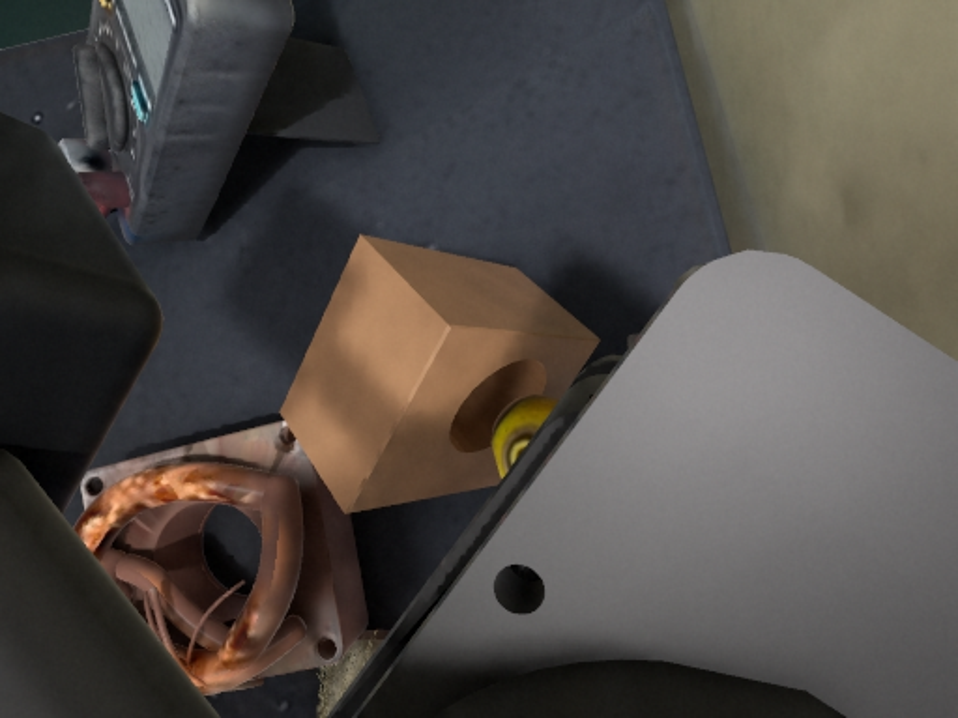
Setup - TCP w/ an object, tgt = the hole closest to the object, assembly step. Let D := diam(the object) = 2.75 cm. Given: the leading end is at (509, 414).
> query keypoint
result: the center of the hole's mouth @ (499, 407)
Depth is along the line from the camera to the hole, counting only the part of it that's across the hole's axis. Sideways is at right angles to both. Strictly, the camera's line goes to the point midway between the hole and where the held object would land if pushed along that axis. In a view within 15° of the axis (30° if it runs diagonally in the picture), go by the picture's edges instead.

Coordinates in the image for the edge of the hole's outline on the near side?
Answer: (478, 384)
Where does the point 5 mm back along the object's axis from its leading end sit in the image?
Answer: (523, 427)
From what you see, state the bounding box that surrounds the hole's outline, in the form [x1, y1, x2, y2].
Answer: [449, 359, 546, 452]
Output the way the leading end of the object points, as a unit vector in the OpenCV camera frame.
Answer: [-0.67, -0.60, 0.43]
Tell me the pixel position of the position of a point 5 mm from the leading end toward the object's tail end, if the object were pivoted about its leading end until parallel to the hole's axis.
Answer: (521, 427)
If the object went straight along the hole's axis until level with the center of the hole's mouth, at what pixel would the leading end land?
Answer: (503, 408)
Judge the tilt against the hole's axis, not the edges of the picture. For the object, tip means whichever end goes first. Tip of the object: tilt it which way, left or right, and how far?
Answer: 4° to the right
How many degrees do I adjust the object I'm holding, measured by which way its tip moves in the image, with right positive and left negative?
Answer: 4°
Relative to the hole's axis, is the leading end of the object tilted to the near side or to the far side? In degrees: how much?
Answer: 7° to the near side
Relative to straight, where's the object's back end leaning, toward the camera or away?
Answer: It's leaning away from the camera.
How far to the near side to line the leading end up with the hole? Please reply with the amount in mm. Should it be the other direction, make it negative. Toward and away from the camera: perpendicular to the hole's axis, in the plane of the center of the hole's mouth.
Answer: 2.0
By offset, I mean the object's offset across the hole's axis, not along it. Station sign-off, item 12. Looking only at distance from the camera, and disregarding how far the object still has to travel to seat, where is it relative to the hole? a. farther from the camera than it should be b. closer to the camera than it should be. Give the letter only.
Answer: a
